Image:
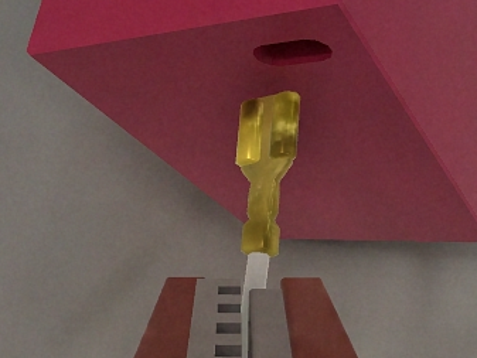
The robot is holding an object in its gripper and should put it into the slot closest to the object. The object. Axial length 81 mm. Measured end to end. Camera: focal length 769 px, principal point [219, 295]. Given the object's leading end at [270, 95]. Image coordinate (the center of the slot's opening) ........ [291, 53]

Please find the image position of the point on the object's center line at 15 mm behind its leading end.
[265, 223]
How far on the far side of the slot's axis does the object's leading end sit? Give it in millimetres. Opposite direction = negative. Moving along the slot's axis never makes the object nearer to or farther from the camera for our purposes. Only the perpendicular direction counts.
6.7
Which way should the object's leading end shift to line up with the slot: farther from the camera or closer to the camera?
closer
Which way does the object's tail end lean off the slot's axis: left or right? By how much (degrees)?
10 deg right
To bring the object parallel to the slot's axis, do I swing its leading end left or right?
right
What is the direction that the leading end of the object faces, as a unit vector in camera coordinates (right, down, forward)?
[0.05, -0.97, 0.24]
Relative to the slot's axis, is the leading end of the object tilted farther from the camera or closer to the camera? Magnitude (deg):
1 deg farther
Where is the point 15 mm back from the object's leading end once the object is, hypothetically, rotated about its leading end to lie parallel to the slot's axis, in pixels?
[241, 221]
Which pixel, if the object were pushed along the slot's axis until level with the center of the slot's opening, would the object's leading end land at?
[272, 82]
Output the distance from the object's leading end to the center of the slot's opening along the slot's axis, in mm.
1.6
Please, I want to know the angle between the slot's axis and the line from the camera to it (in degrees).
59
